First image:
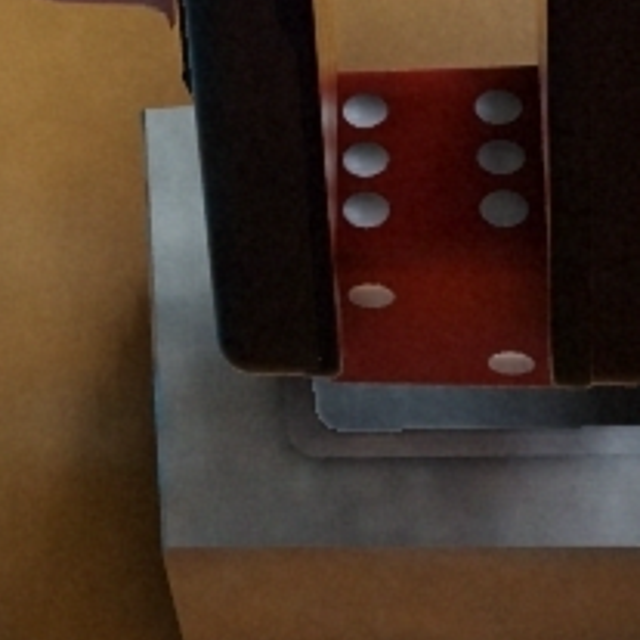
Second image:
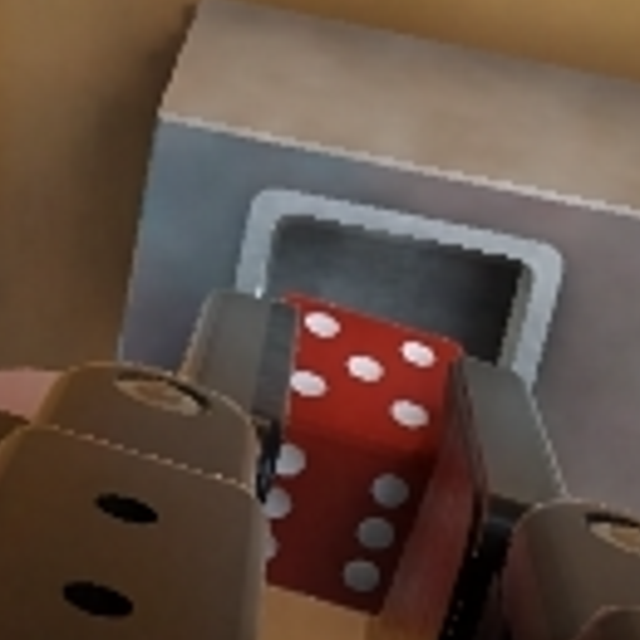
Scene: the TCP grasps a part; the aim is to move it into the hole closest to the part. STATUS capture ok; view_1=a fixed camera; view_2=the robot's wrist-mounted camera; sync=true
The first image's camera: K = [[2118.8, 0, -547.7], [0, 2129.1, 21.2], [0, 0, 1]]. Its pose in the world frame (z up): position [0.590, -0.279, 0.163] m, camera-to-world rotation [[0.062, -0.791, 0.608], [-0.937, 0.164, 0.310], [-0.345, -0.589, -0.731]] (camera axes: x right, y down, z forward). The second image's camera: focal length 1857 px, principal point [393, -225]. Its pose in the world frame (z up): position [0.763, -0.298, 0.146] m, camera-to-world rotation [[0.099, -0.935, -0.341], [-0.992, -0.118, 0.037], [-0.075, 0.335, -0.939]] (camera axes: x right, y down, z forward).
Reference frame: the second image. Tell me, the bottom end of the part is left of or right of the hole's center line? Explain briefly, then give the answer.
Leading end at [349, 391], hole at [382, 345]
Gap along the axis ≈ 3.5 mm
Pushed straight in, it lands at [353, 363]
Its miss has a component of 25.7 px left
Scale that way ≈ 12.36 px/mm
Offset = 25.7 / 12.36 = 2.1 mm
Final answer: Left
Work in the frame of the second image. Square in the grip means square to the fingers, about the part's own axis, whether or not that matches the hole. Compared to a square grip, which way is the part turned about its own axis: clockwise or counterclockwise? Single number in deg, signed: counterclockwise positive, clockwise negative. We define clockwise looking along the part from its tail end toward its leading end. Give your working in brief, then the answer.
Across its leading end, its midline runs from [257, 363] to [441, 419]
Square in the fingers, that would run from [257, 361] to [441, 420]
So it's rolled about 1° counterclockwise
Final answer: 1
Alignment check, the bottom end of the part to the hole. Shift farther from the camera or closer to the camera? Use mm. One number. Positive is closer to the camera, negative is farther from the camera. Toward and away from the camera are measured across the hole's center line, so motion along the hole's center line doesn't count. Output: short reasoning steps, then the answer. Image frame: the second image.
The second image: leading end at [349, 391], hole at [382, 345]
The first image: leading end at [443, 292], hole at [469, 286]
Let g be the gap along the axis, d the offset away from the second image's camera, and s the offset to the right in the second image
s ≈ -2.1 mm
In the second image it looks 3.8 mm out along the axis: 0.6 g + 0.8 d + 0.01 s = 3.8
In the first image it looks -0.5 mm out along the axis: 0.5 g - 0.85 d + 0.17 s = -0.5
Solving: g = 3.4 mm, d = 2.2 mm
Final answer: 2.2
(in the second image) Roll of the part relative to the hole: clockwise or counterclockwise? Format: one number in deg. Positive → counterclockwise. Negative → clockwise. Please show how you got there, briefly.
Across its leading end, its midline runs from [257, 363] to [441, 419]
Matched to the hole, that would run from [255, 370] to [443, 412]
So it's rolled about 5° clockwise
Final answer: -5
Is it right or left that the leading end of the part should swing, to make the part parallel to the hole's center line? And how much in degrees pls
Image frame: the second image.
Left, 1°
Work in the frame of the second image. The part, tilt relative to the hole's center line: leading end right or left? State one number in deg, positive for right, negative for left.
1
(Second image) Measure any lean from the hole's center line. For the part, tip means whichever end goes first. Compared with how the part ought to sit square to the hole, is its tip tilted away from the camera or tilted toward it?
Away from the camera
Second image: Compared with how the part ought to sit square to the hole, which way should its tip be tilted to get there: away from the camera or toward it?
Toward it
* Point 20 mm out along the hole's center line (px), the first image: [471, 124]
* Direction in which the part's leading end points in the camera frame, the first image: [0.36, 0.63, 0.69]
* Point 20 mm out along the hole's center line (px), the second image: [359, 521]
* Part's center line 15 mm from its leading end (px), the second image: [324, 514]
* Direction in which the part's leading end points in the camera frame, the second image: [0.09, -0.27, 0.96]
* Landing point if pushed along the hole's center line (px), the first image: [443, 318]
